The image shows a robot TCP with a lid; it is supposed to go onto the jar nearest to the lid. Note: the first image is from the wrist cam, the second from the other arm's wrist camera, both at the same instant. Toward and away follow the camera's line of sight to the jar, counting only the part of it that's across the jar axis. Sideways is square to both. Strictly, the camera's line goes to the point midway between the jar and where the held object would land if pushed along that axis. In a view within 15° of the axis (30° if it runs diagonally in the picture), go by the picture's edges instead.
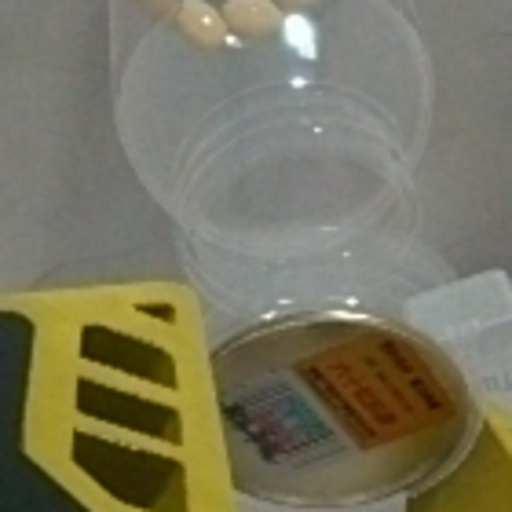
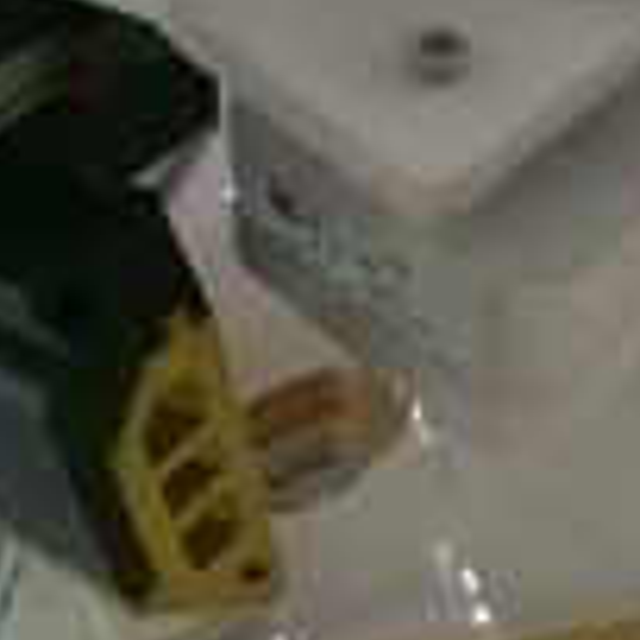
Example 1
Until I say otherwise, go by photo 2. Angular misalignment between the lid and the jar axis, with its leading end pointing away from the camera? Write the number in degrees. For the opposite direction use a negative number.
5
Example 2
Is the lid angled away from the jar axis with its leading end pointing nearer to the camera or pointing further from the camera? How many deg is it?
5° further
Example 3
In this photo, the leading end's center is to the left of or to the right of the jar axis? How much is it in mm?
1.4 mm right
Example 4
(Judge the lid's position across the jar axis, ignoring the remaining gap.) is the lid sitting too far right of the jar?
yes
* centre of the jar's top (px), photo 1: (304, 242)
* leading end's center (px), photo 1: (321, 331)
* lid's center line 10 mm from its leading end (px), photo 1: (324, 389)
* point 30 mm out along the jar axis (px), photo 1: (337, 405)
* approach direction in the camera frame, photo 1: [-0.13, -0.64, 0.76]
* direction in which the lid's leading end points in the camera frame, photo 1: [-0.03, -0.64, 0.77]
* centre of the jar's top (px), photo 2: (366, 592)
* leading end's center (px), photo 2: (341, 509)
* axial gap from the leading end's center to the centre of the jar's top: 15.8 mm
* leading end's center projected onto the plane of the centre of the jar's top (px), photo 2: (375, 591)
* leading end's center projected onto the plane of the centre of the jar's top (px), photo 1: (305, 251)
